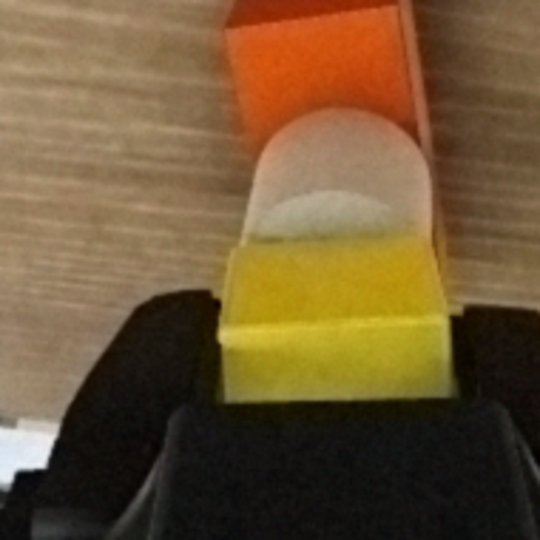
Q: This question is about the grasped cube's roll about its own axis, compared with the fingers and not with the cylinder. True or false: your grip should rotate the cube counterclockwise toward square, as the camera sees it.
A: False
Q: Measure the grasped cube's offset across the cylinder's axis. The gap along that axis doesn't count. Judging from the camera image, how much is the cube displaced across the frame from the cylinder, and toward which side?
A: 1.2 mm toward the right
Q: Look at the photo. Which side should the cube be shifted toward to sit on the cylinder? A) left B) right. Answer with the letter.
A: A
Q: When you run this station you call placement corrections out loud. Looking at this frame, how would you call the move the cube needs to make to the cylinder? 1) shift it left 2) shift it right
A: 1
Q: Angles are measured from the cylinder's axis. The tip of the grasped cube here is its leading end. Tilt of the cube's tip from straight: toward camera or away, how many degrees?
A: Away, 10°
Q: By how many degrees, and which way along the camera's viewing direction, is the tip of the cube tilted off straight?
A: 10° away from the camera
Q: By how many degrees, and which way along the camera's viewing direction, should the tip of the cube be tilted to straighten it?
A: 10° toward the camera
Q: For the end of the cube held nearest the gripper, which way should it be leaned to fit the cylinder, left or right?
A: left
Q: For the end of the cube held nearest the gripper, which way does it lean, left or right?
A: right
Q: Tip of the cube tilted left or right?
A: Left
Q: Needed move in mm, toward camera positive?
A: 6.2 mm
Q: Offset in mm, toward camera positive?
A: -6.2 mm
